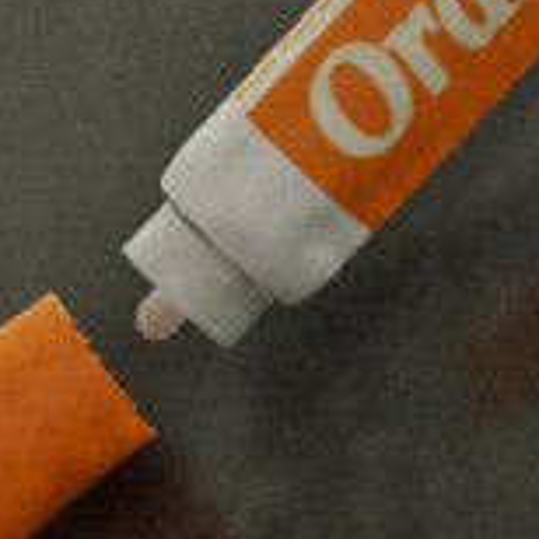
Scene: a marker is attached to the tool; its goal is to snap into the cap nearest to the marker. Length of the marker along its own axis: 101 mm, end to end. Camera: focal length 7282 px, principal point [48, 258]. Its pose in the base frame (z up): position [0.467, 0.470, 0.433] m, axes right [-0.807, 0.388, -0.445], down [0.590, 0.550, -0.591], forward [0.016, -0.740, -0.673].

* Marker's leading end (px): [143, 333]
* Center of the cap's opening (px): [103, 364]
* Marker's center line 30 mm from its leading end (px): [384, 75]
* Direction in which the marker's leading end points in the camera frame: [-0.68, 0.73, 0.09]
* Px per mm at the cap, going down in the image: 11.8
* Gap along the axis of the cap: 4.2 mm
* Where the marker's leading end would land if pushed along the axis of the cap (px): [102, 363]
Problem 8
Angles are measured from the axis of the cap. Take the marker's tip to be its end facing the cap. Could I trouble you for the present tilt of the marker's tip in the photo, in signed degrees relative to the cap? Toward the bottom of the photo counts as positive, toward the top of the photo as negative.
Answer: +11°
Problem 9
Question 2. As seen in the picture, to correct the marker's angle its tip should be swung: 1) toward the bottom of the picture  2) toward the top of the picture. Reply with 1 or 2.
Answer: 2
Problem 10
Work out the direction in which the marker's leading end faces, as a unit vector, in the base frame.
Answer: [0.98, 0.07, -0.19]
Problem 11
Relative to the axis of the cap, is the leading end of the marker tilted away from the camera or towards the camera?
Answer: Away
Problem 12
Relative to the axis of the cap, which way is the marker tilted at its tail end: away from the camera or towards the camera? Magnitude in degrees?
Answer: Towards, 5°
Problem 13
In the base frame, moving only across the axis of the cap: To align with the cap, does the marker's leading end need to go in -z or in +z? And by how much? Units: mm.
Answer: +z, 0.2 mm
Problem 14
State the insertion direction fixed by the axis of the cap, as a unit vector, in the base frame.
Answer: [1.00, 0.00, 0.00]
